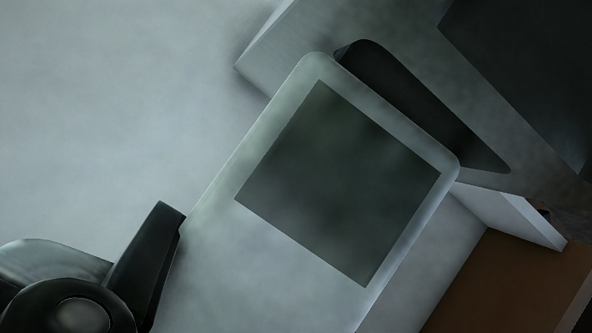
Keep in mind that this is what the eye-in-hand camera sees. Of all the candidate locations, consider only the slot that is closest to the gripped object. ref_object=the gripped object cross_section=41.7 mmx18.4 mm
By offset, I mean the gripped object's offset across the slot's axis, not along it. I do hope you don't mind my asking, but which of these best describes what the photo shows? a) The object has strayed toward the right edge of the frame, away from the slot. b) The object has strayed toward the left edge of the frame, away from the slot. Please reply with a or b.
b
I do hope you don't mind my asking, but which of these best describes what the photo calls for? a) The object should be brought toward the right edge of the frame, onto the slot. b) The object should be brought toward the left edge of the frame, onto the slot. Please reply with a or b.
a
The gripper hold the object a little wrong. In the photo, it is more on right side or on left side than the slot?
Left side
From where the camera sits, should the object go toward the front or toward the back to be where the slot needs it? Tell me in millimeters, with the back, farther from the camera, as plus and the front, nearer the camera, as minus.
-5 mm
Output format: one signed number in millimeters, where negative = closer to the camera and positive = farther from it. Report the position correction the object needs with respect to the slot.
-5
